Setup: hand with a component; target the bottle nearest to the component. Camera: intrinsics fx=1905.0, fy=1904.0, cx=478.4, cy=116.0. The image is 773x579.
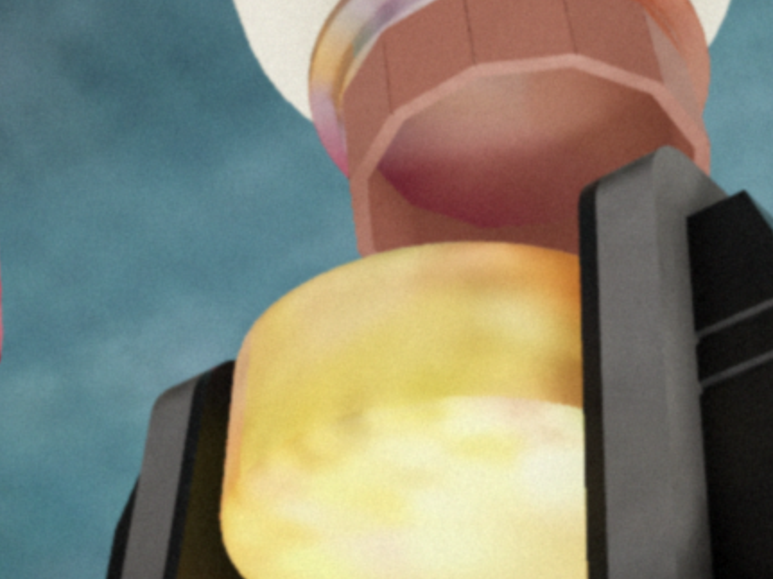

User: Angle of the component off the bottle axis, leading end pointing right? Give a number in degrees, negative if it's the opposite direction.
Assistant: 8

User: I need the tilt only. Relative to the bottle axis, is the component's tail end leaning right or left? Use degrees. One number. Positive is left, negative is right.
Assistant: 8

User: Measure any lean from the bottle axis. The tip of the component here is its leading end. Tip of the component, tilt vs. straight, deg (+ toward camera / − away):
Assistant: 7°

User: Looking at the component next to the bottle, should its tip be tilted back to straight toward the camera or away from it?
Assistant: Its tip should be tilted back away from the camera.

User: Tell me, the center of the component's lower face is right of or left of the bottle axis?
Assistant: Left

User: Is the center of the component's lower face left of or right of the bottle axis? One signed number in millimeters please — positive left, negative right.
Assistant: 7

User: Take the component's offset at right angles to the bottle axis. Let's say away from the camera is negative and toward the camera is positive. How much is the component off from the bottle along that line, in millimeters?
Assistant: +1 mm

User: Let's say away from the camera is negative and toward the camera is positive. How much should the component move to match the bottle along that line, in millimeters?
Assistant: -1 mm

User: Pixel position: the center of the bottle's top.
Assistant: (531, 199)

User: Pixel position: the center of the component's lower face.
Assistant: (475, 374)

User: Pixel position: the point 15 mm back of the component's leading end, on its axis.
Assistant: (471, 537)

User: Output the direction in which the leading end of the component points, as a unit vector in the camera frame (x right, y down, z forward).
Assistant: [0.02, -0.73, 0.68]

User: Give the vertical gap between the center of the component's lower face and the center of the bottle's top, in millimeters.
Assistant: 21 mm

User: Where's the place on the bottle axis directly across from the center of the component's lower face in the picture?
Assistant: (566, 371)

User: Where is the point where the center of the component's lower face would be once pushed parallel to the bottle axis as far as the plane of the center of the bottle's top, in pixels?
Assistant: (449, 201)

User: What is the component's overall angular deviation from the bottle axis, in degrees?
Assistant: 11 degrees
